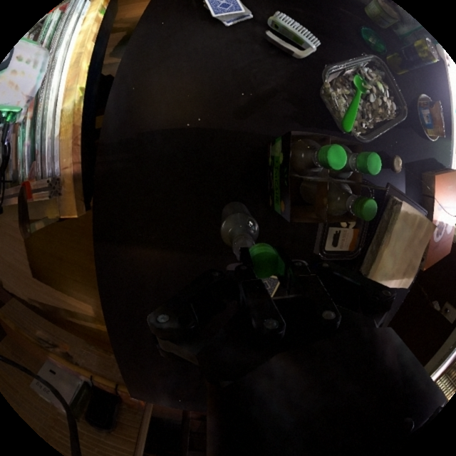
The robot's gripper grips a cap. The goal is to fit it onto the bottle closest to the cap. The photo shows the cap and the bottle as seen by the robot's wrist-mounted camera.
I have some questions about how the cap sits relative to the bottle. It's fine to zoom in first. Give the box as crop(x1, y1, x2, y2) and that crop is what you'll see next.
crop(210, 200, 310, 300)
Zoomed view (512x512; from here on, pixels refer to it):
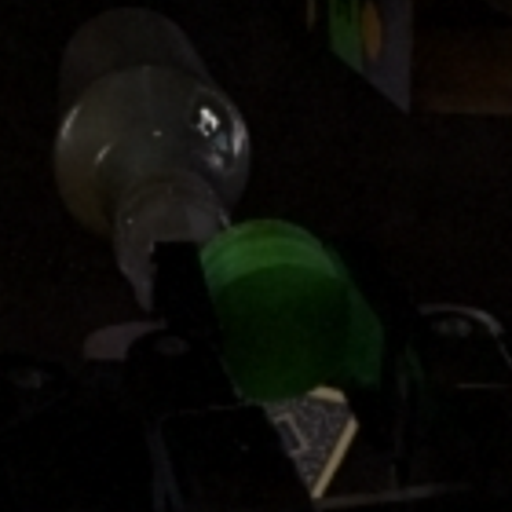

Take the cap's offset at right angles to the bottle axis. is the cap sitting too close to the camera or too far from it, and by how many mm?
too close to the camera, 4 mm

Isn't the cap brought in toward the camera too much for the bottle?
Yes

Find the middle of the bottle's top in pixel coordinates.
(183, 276)

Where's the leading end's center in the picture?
(259, 286)

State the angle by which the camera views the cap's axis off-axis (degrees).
28°

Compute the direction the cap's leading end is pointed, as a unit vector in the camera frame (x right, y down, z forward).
[-0.02, -0.31, 0.95]

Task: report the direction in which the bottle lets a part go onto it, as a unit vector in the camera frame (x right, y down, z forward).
[-0.03, -0.31, 0.95]

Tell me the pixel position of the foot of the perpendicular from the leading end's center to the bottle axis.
(197, 331)

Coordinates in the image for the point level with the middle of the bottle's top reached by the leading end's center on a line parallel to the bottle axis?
(238, 236)
